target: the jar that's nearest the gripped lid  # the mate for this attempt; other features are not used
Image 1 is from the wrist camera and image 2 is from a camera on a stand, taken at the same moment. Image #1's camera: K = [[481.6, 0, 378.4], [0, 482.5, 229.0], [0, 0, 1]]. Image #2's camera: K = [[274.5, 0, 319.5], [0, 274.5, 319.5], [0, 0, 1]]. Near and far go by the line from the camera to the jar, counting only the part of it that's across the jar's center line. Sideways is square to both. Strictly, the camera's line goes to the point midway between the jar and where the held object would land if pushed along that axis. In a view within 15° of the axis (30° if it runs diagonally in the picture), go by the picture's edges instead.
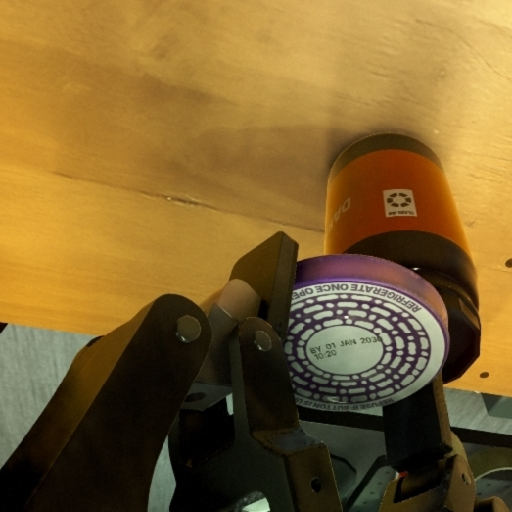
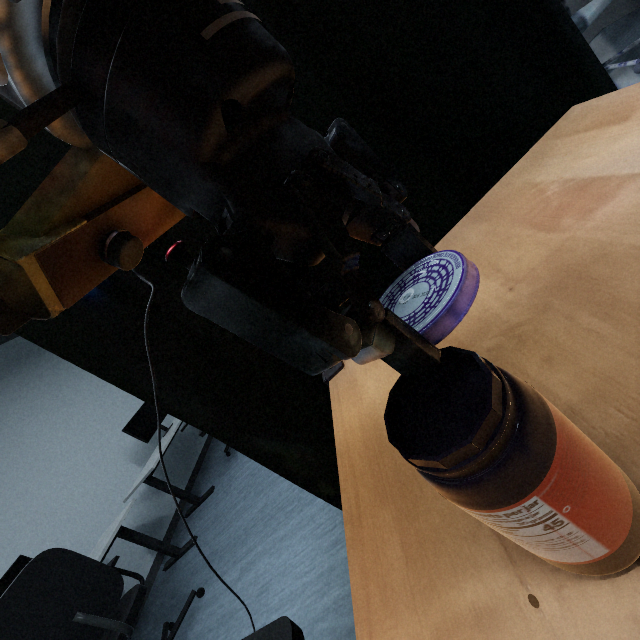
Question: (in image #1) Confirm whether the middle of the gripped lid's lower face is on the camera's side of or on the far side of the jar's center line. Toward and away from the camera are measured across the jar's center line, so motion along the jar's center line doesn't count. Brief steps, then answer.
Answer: Image #1: leading end at (345, 330), jar at (408, 351)
Image #2: leading end at (420, 308), jar at (430, 397)
Let g be the gap along the axis, d the offset away from image #1's camera, and s the offset to the right in image #1
s ≈ -22.3 mm
In image #1 it looks -9.1 mm out along the axis: 0.79 g + 0.61 d + 0.04 s = -9.1
In image #2 it looks -35.7 mm across the axis (down is positive): 1.0 d - 0.08 s = -35.7
Solving: g = 18.6 mm, d = -37.5 mm
So: camera's side
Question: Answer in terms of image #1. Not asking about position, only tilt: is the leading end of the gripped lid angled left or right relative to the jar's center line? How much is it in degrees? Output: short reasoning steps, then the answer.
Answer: Leading end at (345, 330)
10 mm back along its center line: (344, 355)
If it were straight, that would be at (345, 355)
The difference has a component of 0.5 px left
At about 3.24 px/mm, that's 0.5 / 3.24 = 0.2 mm
Its rear end leans asin(0.2 / 10) = 1° that way, so its leading end points right
So: right, 1°
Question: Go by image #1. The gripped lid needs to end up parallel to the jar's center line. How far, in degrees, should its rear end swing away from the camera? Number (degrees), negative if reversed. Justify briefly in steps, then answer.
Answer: Leading end at (345, 330)
10 mm back along its center line: (344, 355)
If it were straight, that would be at (345, 355)
The difference has a component of 0.2 px away from the camera
At about 2.06 px/mm, that's 0.2 / 2.06 = 0.1 mm
Its rear end leans asin(0.1 / 10) = 1° that way, so its leading end points towards the camera
So: -1
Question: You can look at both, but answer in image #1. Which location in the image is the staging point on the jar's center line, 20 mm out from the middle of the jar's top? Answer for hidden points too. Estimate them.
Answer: (414, 395)
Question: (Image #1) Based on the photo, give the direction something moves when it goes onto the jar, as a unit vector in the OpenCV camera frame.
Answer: [-0.06, -0.61, 0.79]
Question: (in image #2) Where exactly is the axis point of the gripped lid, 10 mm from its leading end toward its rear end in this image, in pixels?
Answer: (408, 297)
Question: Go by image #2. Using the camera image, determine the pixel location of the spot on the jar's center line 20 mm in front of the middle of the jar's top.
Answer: (402, 376)
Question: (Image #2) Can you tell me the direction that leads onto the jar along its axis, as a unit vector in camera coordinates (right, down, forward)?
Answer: [0.76, 0.58, 0.28]
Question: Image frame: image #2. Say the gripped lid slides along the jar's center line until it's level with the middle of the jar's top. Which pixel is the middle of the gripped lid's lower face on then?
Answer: (442, 327)
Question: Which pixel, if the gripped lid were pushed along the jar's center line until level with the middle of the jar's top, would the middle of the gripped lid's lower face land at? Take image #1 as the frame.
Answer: (345, 289)
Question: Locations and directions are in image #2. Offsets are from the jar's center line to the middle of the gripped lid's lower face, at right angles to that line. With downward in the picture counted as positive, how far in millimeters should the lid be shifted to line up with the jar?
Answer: +31.6 mm
